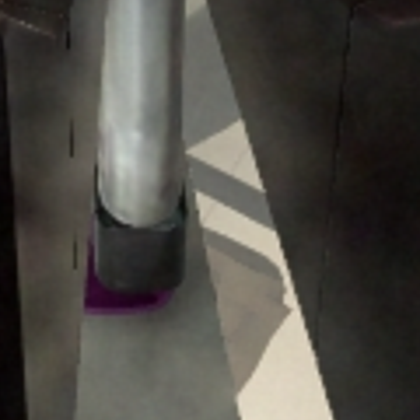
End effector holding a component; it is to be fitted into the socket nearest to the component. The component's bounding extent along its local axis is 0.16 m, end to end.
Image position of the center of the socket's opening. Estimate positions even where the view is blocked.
(117, 259)
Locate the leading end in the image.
(139, 254)
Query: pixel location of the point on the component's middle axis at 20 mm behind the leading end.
(139, 161)
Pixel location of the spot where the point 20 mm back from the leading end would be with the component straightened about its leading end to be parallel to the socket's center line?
(136, 162)
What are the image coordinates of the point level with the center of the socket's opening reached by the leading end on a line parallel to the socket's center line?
(139, 261)
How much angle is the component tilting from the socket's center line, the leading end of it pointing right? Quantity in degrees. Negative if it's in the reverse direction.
-1
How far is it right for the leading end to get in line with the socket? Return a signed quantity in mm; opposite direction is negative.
-3.6
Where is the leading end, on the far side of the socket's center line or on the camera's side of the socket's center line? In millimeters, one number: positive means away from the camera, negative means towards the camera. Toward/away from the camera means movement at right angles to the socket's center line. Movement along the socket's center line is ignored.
-0.4
